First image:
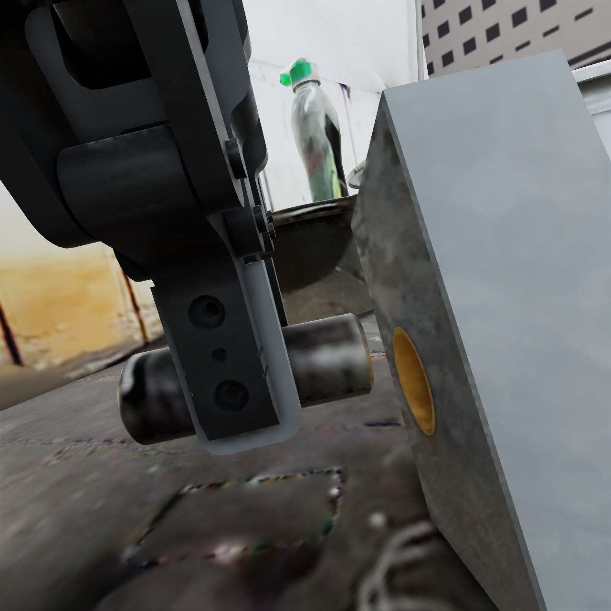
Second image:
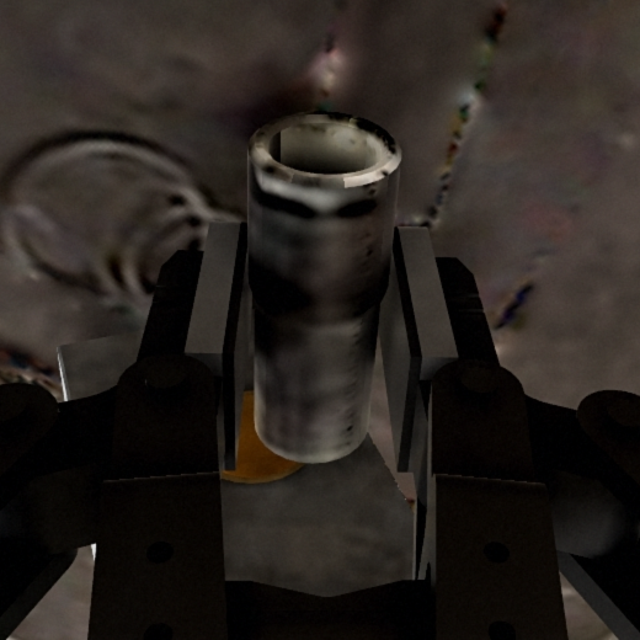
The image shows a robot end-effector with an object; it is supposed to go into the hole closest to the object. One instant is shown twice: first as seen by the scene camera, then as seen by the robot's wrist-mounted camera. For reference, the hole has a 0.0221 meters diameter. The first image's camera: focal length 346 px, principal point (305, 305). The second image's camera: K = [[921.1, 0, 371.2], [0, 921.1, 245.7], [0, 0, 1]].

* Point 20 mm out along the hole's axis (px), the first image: (326, 399)

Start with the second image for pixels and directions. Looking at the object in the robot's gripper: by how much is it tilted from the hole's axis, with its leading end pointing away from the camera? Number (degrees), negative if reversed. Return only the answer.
1
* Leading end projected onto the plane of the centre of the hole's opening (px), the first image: (393, 344)
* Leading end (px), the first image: (363, 351)
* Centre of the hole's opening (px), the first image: (411, 379)
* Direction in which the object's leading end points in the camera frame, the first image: [0.98, -0.20, 0.01]

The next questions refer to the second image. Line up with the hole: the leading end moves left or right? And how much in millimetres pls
10.7 mm left
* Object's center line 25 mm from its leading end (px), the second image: (316, 318)
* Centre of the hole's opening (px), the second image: (254, 434)
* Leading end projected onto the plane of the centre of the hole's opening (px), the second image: (310, 454)

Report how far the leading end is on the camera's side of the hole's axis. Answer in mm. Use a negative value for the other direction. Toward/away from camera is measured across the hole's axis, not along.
5.4

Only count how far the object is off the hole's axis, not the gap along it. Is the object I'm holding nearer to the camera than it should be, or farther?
It's nearer than it should be.
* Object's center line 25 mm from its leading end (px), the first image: (268, 371)
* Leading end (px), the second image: (311, 424)
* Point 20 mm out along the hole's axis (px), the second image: (253, 353)

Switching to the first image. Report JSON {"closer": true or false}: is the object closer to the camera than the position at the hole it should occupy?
{"closer": false}

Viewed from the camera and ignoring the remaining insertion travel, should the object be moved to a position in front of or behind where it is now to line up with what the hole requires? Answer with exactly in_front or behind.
in_front

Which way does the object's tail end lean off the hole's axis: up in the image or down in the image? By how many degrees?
1 degree up
